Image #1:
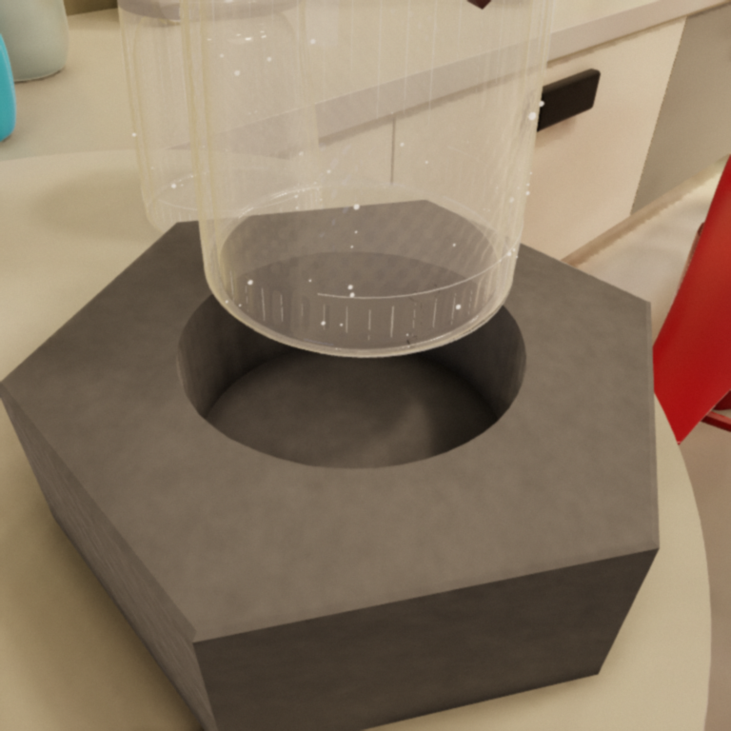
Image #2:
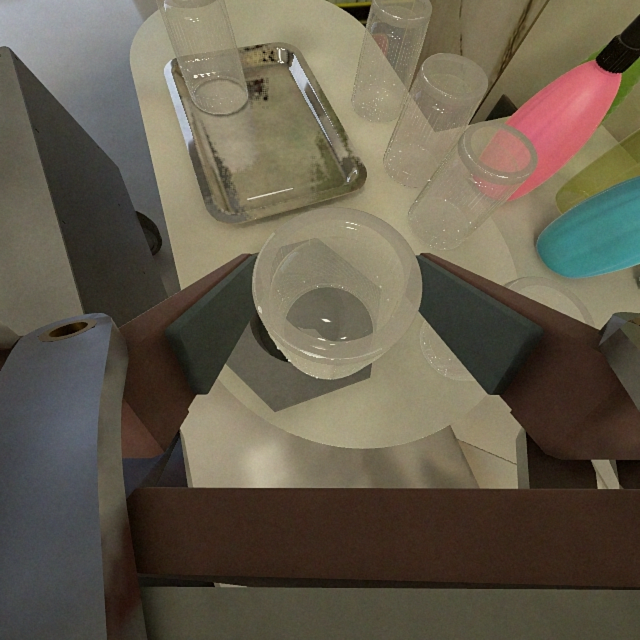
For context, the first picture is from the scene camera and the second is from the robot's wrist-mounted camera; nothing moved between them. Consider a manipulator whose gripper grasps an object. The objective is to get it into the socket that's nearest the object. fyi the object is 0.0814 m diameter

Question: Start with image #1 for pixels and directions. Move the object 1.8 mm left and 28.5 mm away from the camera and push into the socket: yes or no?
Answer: No. That move goes the wrong way. Tilt the object's top 3° away from the camera, pivoting on its bottom. Shift the object 1.8 mm left and 28.5 mm toward the camera. Then slide it straight in.
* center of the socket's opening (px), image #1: (352, 338)
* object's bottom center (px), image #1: (360, 257)
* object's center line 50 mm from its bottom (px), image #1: (366, 63)
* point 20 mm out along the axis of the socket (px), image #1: (352, 266)
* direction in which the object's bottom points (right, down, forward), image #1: [-0.03, 0.73, 0.68]
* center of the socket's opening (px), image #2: (298, 314)
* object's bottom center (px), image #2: (328, 328)
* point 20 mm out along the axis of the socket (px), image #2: (297, 307)
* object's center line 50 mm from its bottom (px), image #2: (331, 309)
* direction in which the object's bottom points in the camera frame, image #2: [0.00, 0.27, 0.96]
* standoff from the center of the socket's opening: 5.5 mm
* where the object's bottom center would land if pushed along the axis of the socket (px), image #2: (327, 329)
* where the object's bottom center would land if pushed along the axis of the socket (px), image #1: (360, 274)
